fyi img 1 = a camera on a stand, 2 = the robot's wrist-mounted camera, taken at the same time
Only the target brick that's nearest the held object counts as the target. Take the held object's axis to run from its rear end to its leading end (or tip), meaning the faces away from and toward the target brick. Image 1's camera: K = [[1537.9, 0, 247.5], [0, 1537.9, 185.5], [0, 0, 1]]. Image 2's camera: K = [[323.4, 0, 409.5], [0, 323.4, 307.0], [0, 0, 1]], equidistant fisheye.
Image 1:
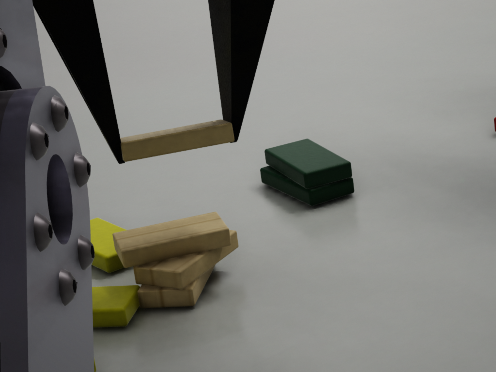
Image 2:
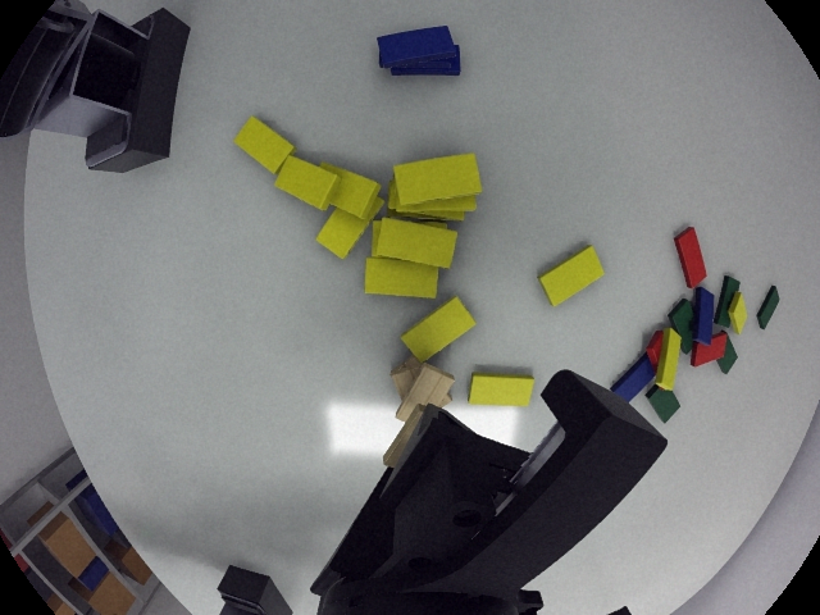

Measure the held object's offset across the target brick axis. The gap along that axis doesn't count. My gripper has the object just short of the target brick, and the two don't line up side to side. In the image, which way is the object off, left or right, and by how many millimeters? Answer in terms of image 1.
Right, 6.6 mm
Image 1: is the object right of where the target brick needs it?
yes
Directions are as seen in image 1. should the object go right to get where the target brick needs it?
no
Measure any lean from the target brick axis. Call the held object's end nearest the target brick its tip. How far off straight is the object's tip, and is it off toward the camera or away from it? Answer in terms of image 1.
12°, toward the camera
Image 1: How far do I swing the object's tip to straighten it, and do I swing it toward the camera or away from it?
12°, away from the camera
